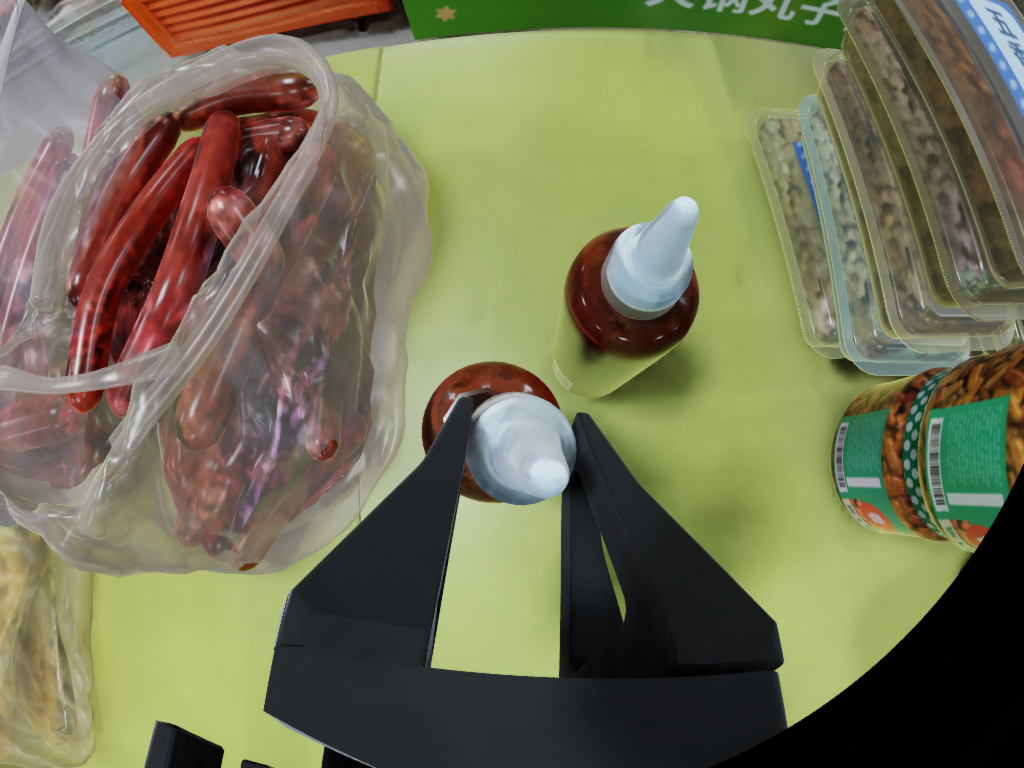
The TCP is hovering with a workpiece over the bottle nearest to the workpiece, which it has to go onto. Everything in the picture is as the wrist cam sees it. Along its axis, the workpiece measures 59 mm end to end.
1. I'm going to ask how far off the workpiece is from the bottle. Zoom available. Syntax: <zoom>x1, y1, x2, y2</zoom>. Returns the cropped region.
<zoom>410, 280, 640, 510</zoom>
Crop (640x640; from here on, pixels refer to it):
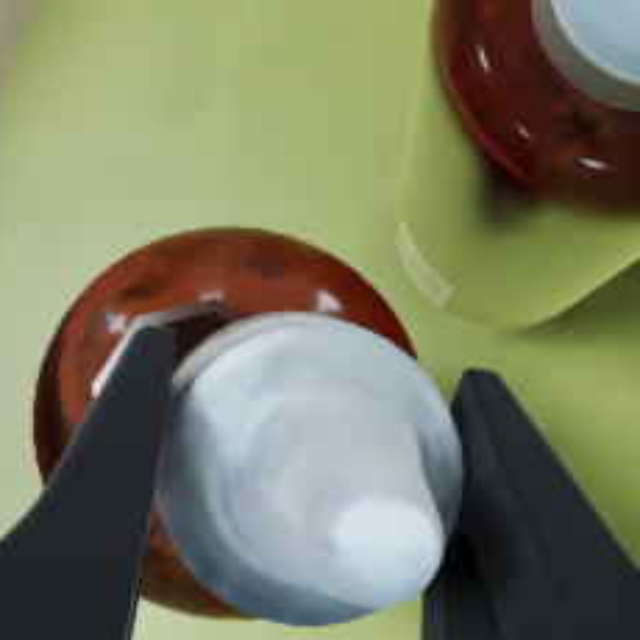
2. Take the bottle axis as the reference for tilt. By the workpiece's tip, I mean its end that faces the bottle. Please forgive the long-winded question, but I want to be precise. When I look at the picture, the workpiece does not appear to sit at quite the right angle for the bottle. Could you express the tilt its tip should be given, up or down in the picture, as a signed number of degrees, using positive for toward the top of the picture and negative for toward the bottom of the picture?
-8.7°
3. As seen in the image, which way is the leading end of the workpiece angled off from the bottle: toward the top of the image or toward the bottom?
top
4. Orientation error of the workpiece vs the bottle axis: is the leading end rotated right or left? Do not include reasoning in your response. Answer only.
Left
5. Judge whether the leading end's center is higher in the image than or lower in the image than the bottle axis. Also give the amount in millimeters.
Lower, 5.3 mm
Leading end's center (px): [289, 452]
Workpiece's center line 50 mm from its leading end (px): [369, 535]
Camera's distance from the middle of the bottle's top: 15.3 cm
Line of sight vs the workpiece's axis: 8.7°
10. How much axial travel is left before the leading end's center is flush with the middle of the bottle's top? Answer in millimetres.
Can't tell exactly from nearly end-on: roughly 0 to 11 mm. A look from the side would settle it.
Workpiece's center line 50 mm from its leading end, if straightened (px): [241, 419]
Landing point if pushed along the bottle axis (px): [292, 455]
